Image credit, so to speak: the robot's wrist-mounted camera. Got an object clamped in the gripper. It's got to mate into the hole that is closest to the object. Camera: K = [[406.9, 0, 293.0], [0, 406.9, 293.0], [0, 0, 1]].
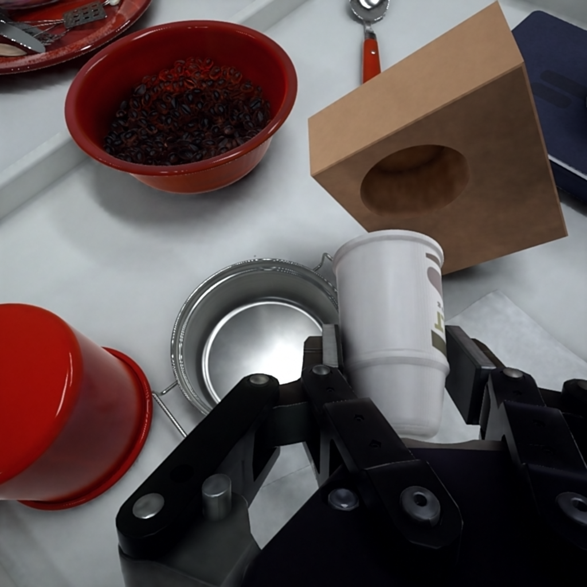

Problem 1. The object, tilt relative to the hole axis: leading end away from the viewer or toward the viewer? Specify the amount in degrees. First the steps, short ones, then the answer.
If it were straight, the object would be seen about 59° from end-on
It's seen about 58° from end-on
Its back end leans 59 - 58 = 1° toward the viewer, so its leading end points away from the viewer
=> away, 1°
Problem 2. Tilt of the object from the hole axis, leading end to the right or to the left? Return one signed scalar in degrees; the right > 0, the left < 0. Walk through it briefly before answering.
Leading end at [386, 261]
50 mm back along its center line: [394, 376]
If it were straight, that would be at [402, 376]
The difference has a component of 7.5 px to the left
At about 2.77 px/mm, that's 7.5 / 2.77 = 2.7 mm
Its back end leans asin(2.7 / 50) = 3° that way, so its leading end points to the right
=> +3
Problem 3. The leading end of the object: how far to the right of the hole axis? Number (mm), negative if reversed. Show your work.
Leading end at [386, 261], hole at [413, 186]
Gap along the axis ≈ 39.7 mm
Pushed straight in, it lands at [376, 189]
Its miss has a component of 37.5 px to the left
Scale that way ≈ 2.22 px/mm
Offset = 37.5 / 2.22 = 16.9 mm
=> -16.9
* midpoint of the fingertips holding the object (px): [386, 345]
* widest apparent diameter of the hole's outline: 113 px
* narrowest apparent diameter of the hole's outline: 70 px
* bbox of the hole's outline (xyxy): [360, 144, 470, 218]
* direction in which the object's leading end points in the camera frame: [0.04, -0.89, 0.46]
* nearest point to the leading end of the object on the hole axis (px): [427, 258]
